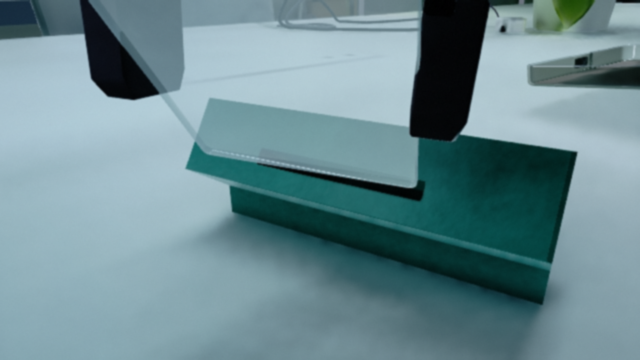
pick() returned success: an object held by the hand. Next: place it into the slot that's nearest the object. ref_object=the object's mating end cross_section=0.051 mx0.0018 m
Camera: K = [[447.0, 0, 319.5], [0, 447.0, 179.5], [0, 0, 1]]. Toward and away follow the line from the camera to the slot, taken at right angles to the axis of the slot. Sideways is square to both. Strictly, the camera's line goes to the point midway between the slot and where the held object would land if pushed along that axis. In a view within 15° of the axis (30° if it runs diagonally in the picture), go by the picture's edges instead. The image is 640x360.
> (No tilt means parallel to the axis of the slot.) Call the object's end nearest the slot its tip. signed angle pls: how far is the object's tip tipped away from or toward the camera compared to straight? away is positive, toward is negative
+5°
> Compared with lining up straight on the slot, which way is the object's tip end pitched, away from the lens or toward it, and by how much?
Away from the lens, 5°
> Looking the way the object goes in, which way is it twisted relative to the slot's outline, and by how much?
Counterclockwise, 7°
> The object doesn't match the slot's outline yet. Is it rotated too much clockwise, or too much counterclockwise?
It's rotated too much counterclockwise.
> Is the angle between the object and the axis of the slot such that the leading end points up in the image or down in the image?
down
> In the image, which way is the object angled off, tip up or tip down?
Tip down
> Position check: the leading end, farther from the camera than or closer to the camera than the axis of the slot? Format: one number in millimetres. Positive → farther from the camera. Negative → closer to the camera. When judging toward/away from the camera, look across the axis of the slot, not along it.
-8
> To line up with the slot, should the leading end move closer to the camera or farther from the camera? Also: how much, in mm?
8 mm farther
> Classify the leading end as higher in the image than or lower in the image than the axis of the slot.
lower
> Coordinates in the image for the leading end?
(304, 167)
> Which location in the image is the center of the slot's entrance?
(332, 171)
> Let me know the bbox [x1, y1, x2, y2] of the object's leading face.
[204, 148, 417, 189]
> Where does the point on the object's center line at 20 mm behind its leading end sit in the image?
(282, 114)
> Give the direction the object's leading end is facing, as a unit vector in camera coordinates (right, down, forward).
[0.18, 0.47, 0.86]
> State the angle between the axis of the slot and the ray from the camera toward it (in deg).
29
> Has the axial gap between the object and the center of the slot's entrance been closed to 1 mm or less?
no
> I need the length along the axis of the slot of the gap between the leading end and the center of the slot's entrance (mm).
28
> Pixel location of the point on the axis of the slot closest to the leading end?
(284, 141)
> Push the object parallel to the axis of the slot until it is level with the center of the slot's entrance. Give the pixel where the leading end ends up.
(350, 193)
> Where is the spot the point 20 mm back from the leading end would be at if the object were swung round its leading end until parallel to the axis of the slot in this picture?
(255, 139)
